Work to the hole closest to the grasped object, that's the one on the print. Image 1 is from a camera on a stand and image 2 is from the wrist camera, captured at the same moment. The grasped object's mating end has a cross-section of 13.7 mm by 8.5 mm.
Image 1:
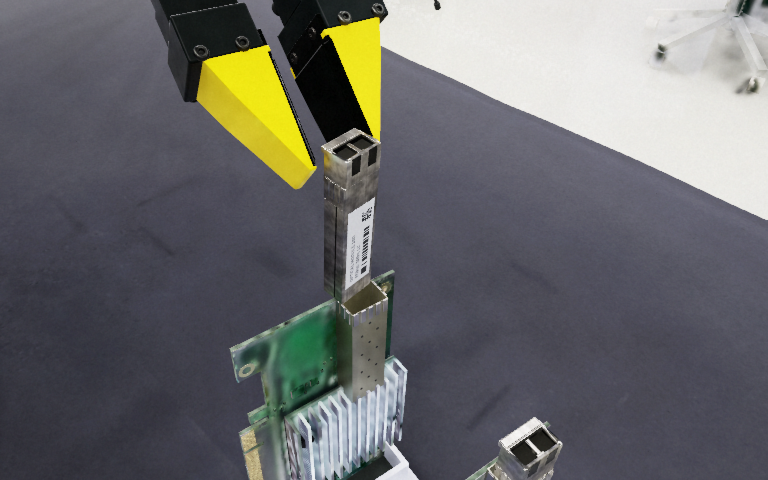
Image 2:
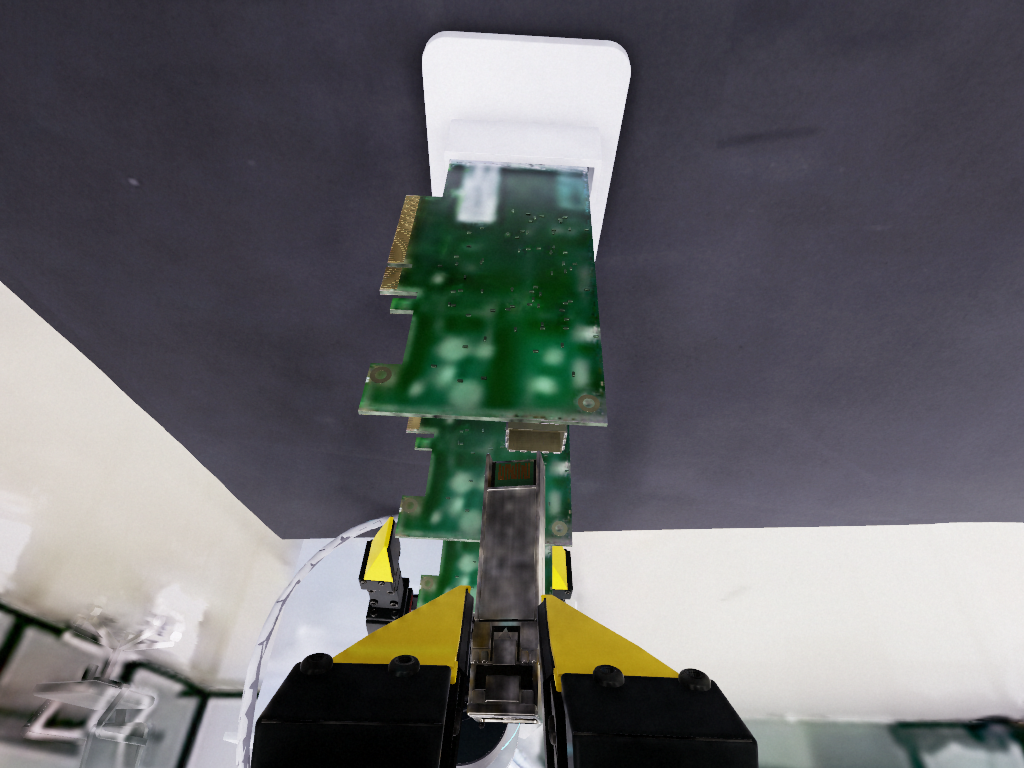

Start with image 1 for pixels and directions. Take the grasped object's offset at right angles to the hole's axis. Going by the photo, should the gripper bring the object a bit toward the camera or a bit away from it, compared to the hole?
A bit away from the camera, 1.5 mm.
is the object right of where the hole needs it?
no
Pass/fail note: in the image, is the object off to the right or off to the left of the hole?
Off to the left
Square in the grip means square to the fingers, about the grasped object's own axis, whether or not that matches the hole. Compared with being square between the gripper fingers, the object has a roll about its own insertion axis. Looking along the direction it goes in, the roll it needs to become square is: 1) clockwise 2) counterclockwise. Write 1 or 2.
1
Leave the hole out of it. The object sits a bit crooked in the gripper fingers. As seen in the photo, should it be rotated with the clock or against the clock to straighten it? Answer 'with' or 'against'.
with
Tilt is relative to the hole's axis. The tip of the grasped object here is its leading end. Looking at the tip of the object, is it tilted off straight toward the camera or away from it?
Away
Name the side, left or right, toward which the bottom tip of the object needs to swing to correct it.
right
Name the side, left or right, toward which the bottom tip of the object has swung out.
left
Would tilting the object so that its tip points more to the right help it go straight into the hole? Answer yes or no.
yes
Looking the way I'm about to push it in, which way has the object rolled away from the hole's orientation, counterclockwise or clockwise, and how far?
Counterclockwise, 12.2°.
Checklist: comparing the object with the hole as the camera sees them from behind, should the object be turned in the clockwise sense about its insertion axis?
Yes
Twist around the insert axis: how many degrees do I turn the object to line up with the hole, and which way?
12.2°, clockwise
